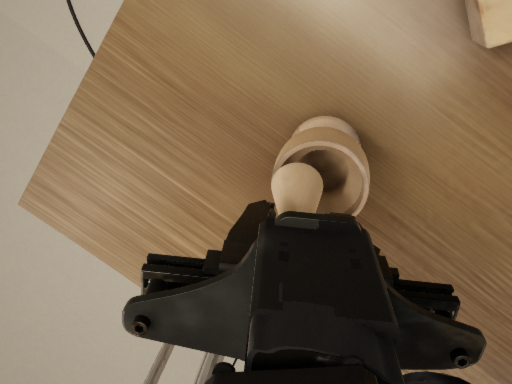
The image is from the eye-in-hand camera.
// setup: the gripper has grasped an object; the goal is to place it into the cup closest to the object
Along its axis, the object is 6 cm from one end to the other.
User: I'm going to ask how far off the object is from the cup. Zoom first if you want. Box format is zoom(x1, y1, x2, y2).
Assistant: zoom(200, 40, 400, 240)
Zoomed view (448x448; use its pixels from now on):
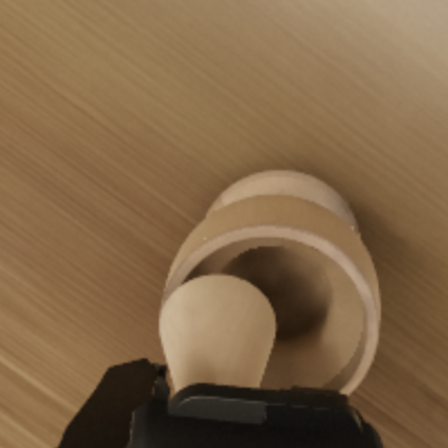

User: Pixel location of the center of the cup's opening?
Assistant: (267, 329)

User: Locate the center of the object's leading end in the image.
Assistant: (217, 326)

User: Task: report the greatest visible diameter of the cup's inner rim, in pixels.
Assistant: 197 px

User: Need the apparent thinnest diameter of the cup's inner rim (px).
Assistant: 179 px

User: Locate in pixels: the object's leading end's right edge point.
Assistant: (275, 334)

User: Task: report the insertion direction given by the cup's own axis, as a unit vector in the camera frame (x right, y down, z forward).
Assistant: [0.17, -0.39, 0.90]

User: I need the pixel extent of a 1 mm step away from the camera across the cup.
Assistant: 4.2

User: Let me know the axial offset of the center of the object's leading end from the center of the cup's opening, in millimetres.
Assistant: 4 mm

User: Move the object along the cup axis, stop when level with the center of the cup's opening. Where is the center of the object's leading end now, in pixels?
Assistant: (218, 320)

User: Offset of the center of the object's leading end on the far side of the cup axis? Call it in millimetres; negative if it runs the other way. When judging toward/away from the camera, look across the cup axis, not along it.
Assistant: 0

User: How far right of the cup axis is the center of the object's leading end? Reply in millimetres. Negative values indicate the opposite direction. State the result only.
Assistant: -11

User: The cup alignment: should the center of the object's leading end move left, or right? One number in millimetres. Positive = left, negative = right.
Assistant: -11

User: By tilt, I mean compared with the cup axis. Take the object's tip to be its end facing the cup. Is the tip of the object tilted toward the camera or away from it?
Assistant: toward

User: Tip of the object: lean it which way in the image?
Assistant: Right

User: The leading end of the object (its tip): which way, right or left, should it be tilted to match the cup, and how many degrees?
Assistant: Right, 5.2°
